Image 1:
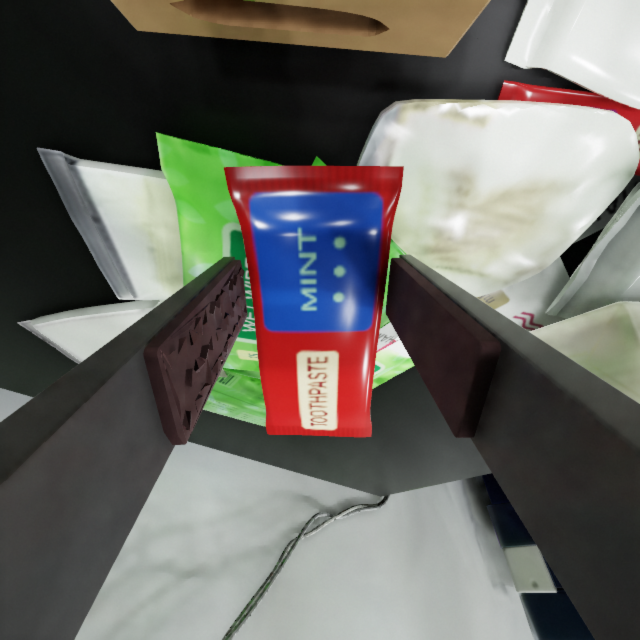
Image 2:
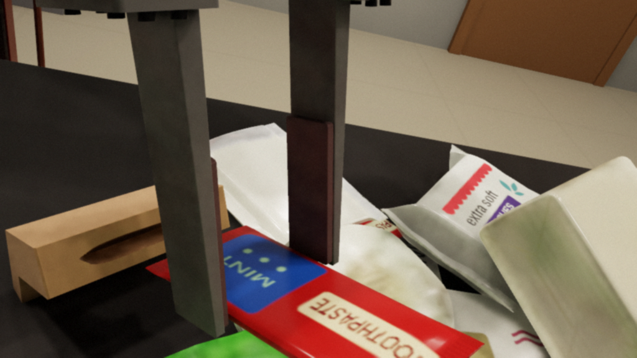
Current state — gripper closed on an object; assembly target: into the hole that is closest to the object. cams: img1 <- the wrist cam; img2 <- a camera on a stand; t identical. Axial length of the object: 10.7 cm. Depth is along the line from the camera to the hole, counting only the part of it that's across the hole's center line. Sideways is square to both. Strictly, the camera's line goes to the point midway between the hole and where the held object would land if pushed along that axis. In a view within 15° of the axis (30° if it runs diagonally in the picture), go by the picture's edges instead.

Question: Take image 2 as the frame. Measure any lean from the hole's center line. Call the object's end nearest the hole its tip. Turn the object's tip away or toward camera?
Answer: away

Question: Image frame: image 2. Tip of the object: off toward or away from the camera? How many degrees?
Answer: Toward, 11°

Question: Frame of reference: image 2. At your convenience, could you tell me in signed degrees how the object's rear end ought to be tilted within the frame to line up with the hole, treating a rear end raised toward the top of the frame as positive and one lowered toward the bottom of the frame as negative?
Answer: +6°

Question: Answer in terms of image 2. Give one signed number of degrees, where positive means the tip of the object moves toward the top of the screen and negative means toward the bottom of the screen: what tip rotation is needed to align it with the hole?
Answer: -6

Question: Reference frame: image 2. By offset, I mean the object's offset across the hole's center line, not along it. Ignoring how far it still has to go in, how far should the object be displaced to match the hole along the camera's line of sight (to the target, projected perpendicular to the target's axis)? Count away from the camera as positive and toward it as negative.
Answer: -6.7 mm

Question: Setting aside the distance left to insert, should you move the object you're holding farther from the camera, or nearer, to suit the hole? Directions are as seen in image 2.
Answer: Nearer

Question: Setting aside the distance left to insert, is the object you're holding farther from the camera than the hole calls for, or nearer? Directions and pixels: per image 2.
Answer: Farther

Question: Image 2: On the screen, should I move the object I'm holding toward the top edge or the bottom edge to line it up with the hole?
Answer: bottom

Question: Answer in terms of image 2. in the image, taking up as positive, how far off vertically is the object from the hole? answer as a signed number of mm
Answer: +6.2 mm
